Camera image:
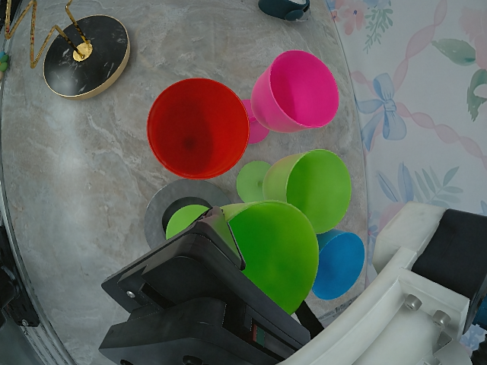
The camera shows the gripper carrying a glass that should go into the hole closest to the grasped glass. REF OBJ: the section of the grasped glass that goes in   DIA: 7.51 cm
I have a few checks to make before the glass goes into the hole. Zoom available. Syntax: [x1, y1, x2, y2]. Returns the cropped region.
[50, 125, 290, 365]
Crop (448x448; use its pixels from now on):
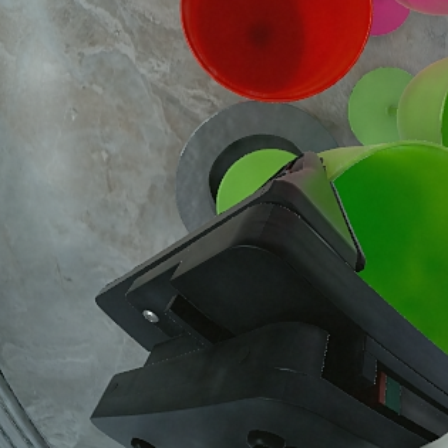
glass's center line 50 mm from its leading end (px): (294, 215)
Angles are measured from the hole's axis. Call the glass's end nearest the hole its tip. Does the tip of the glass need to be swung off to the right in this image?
Yes.
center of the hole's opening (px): (262, 189)
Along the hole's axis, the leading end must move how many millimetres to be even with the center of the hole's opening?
Unclear when looking along the axis: probably 4 to 36 mm. A look from the side would settle it.
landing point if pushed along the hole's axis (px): (268, 196)
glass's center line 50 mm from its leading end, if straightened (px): (281, 227)
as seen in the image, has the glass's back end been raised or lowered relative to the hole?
it's been raised.
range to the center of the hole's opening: 30.5 cm
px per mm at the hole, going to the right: 1.4
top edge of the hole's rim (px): (261, 134)
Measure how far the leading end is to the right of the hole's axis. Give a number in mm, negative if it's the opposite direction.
3.5
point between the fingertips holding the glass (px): (372, 242)
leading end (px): (271, 204)
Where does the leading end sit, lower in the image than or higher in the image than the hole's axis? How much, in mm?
lower, 5.2 mm
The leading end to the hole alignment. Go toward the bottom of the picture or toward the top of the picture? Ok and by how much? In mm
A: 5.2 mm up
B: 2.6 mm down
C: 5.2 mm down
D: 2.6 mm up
A
